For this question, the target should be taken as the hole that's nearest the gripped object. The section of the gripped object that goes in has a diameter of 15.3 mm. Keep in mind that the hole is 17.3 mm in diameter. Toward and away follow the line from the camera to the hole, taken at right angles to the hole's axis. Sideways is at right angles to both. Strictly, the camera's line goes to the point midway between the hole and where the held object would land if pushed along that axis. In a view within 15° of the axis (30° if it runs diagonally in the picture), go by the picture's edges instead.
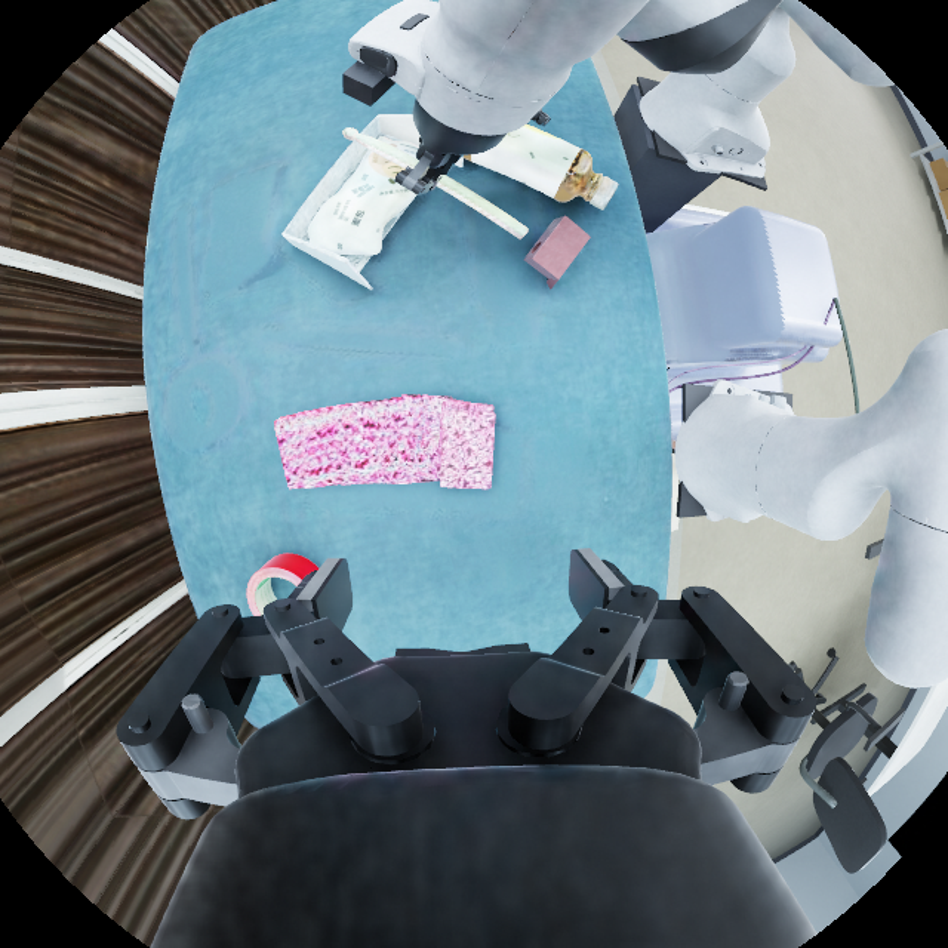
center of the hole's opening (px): x=536, y=247
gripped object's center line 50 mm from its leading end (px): x=486, y=208
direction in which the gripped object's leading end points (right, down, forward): [0.82, 0.49, 0.29]
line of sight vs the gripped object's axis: 87 deg
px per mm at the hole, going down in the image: 0.9
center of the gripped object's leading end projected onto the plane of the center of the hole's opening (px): x=537, y=244

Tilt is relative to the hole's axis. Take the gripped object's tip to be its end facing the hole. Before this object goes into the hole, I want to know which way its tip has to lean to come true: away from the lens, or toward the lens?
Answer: Away from the lens

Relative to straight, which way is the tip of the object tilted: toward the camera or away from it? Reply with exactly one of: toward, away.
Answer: toward

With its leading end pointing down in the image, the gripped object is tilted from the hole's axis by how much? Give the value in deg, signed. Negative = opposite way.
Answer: -1
